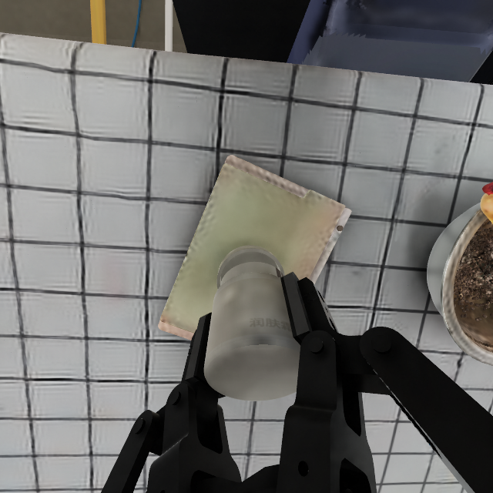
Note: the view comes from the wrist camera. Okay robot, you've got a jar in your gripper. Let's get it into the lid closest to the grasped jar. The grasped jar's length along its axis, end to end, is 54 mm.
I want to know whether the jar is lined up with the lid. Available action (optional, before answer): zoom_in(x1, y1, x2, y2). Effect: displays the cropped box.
zoom_in(130, 210, 330, 410)
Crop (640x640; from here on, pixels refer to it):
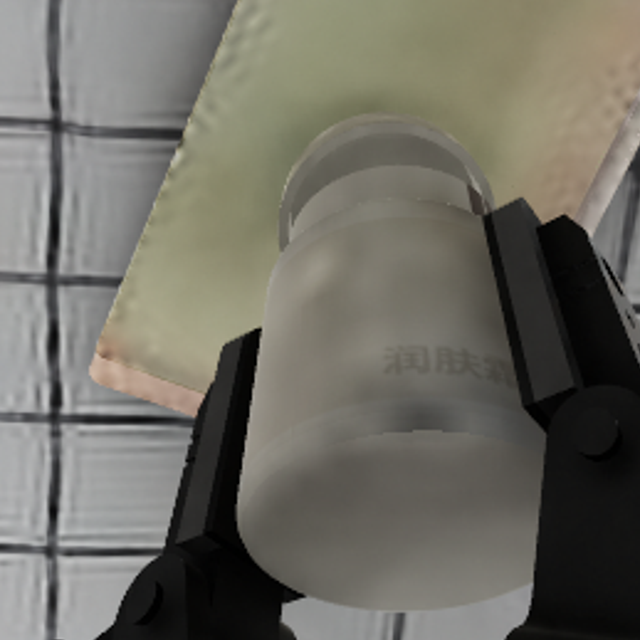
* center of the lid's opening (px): (388, 230)
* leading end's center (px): (395, 249)
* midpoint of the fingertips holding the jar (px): (395, 322)
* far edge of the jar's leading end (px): (419, 319)
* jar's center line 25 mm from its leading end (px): (402, 355)
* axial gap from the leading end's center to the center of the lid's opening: 10.8 mm
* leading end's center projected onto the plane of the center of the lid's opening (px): (390, 230)

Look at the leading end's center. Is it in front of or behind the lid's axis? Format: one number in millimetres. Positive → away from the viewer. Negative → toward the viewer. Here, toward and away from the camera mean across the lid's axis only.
0.2

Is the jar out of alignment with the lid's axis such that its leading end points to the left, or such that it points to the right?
right

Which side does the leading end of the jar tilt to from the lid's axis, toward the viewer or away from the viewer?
toward

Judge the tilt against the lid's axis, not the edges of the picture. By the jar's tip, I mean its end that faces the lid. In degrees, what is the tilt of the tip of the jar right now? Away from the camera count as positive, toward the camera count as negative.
-21°
